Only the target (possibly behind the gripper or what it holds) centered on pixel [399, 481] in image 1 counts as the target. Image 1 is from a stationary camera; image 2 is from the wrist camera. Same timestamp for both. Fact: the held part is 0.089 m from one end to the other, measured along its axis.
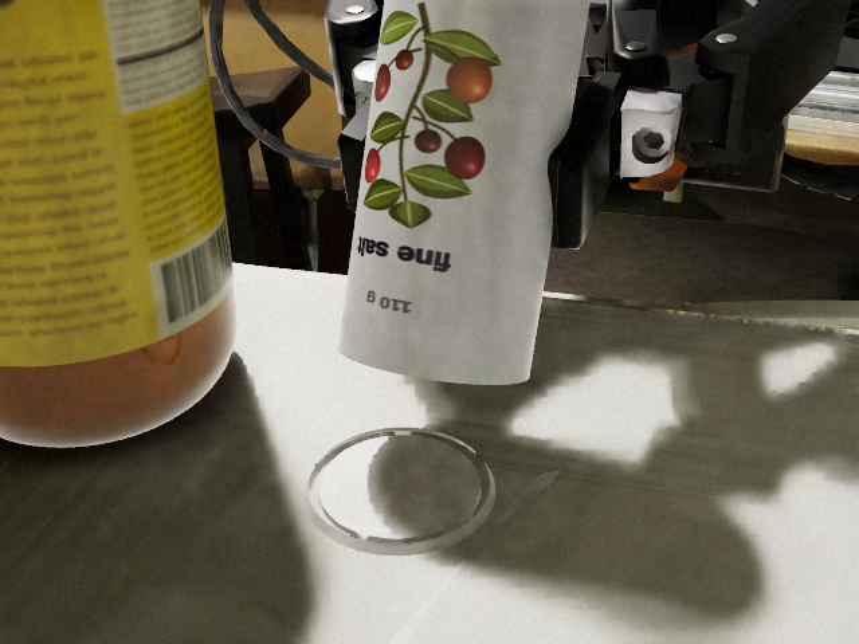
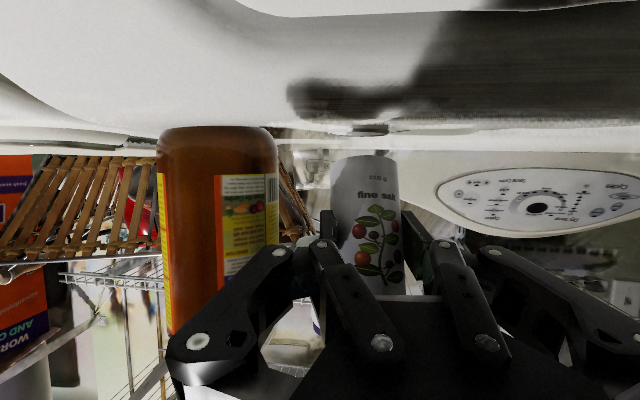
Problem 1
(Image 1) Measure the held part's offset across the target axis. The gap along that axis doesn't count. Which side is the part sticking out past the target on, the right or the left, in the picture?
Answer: right
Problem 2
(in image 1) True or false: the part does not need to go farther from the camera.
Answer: True
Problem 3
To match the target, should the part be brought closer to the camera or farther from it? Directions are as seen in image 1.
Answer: Closer
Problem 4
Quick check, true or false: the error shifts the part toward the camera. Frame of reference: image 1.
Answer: False
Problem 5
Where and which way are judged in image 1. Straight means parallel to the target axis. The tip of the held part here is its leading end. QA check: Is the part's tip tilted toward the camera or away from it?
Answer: The tip is tilted 21° toward the camera.
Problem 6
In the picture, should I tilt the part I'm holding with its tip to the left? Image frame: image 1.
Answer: No
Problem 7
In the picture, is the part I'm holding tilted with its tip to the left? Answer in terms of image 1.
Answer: Yes
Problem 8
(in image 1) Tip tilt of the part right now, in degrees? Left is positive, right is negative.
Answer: +9°
